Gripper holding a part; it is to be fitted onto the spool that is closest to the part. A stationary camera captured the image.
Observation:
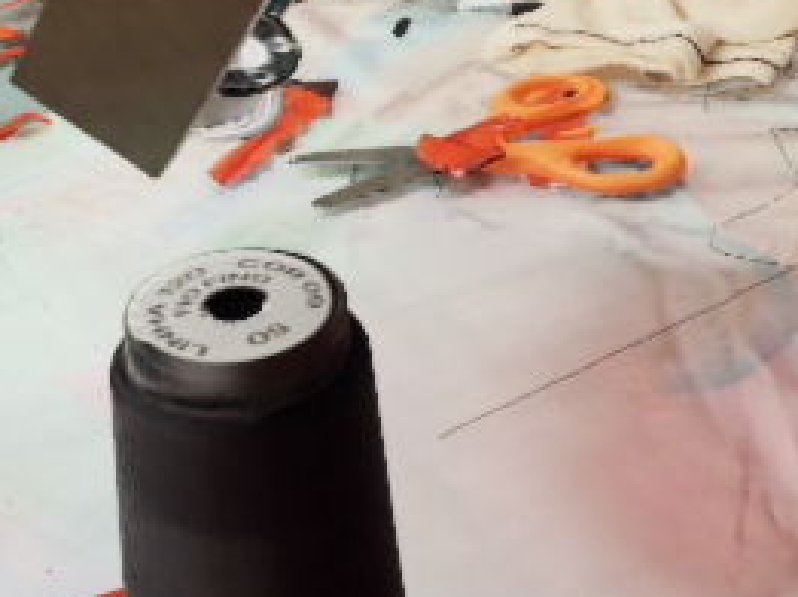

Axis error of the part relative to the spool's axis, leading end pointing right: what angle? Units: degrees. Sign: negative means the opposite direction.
-15
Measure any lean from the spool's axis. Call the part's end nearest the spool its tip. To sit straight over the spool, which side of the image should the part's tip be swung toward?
Right
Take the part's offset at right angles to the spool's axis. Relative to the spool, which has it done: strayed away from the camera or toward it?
away
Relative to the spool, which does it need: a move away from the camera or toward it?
toward
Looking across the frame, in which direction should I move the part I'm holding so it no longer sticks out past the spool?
To the right.
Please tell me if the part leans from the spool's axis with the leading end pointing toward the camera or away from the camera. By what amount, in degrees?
away, 15°
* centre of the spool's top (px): (235, 305)
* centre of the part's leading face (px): (207, 93)
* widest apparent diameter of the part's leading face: 154 px
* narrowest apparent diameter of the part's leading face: 93 px
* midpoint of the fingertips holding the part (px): (152, 53)
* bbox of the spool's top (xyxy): [122, 248, 348, 372]
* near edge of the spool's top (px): (242, 371)
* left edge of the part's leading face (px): (130, 85)
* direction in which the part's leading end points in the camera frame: [-0.26, 0.78, 0.57]
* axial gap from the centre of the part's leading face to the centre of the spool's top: 0.0296 m
